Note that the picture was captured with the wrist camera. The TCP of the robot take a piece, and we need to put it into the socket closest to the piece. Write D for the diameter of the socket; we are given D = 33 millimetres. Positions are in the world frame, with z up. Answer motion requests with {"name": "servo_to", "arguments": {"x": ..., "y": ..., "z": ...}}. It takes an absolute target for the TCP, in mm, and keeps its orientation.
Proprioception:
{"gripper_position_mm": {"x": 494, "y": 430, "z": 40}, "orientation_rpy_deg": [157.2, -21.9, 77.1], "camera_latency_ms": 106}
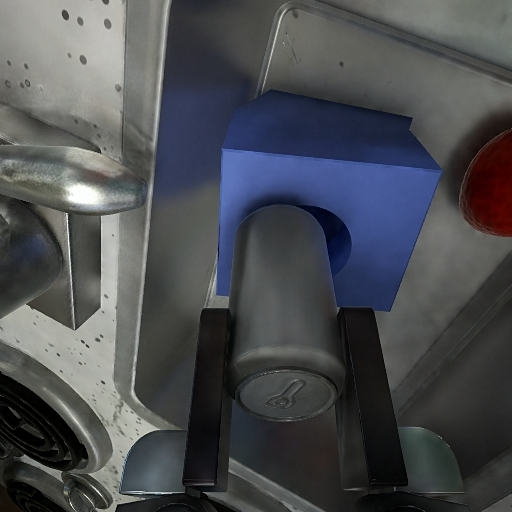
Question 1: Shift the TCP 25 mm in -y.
{"name": "servo_to", "arguments": {"x": 494, "y": 405, "z": 40}}

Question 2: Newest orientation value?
[157.2, -21.9, 77.1]
